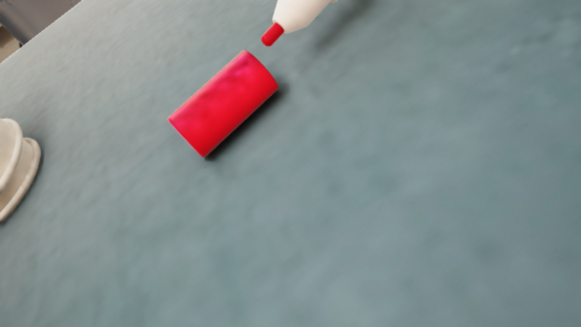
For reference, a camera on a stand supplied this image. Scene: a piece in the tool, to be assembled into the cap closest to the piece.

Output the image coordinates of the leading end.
[263, 44]
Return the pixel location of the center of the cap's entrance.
[261, 69]
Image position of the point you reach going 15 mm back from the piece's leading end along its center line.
[297, 7]
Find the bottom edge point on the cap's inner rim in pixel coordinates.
[276, 86]
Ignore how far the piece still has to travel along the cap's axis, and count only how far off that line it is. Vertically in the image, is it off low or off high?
High
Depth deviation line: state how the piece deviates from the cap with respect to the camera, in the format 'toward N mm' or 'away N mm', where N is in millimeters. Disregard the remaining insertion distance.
toward 4.1 mm
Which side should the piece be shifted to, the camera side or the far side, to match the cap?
The far side, 4.1 mm.
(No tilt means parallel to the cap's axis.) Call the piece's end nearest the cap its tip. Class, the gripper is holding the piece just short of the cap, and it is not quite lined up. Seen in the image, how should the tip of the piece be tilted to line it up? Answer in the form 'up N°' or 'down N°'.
up 5°
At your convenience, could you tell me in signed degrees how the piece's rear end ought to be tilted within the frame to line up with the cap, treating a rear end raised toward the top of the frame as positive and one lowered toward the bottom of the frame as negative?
-5°
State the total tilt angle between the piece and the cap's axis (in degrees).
5 deg
